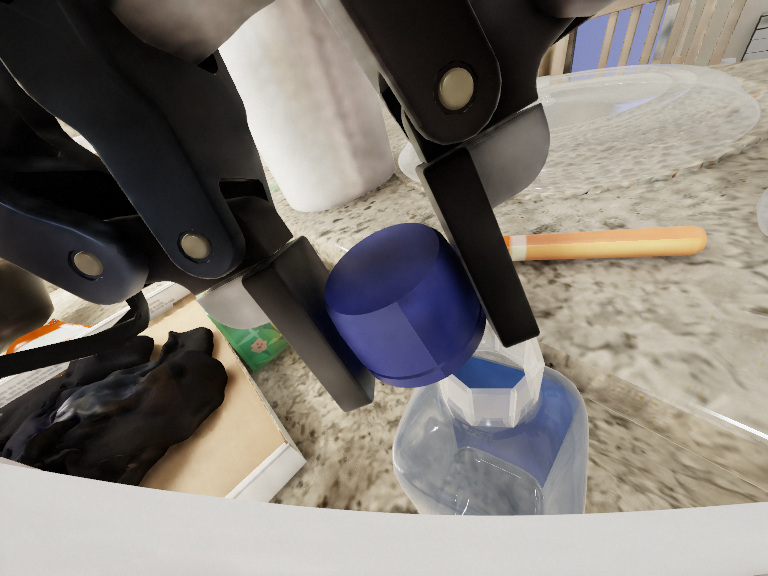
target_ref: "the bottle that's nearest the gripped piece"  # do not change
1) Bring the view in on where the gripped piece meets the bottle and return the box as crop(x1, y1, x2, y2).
crop(230, 150, 620, 540)
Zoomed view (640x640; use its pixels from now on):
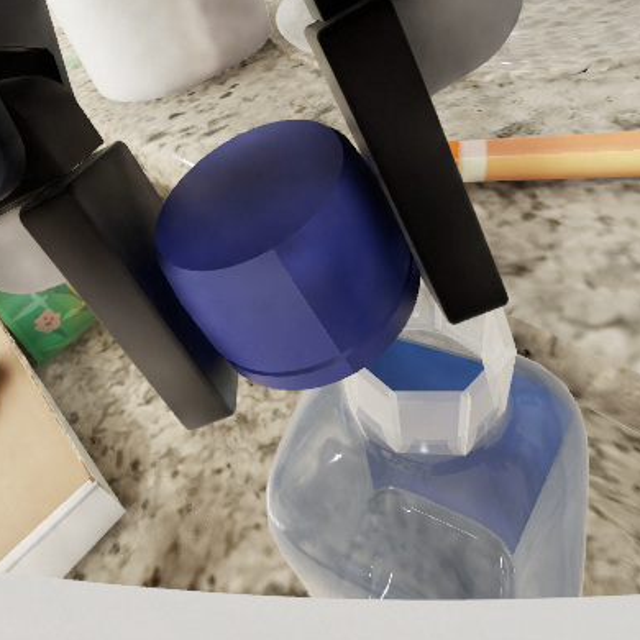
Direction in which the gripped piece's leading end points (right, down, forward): [0.46, 0.66, 0.60]
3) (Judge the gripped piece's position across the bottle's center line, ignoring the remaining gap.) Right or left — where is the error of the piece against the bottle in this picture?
Left
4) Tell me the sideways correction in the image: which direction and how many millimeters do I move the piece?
Right, 14.7 mm
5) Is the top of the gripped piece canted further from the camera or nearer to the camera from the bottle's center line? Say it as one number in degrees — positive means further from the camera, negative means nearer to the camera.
-1.7
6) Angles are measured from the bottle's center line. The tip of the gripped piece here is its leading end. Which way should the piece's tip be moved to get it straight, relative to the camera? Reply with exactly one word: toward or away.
toward
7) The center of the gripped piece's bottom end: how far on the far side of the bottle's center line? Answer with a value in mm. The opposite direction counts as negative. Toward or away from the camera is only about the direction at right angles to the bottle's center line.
1.5
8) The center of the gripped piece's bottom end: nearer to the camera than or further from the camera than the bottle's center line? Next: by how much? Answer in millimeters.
1.5 mm further
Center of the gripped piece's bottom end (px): x=311, y=290
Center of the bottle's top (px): x=418, y=323
